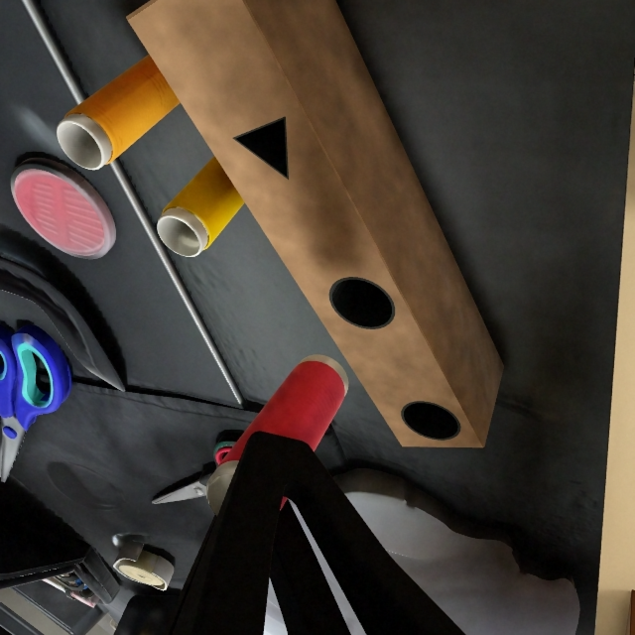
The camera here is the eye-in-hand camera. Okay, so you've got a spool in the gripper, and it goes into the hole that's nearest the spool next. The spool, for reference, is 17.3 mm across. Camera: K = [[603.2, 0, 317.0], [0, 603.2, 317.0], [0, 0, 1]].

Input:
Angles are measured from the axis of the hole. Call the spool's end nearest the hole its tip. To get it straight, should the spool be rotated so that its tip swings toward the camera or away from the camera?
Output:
Toward the camera
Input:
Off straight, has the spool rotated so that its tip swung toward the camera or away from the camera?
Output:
Away from the camera
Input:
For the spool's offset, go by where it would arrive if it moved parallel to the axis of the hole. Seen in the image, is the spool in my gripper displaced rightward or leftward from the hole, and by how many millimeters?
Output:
Leftward, 0.6 mm
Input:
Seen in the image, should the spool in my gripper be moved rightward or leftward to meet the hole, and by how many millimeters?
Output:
Rightward, 0.6 mm
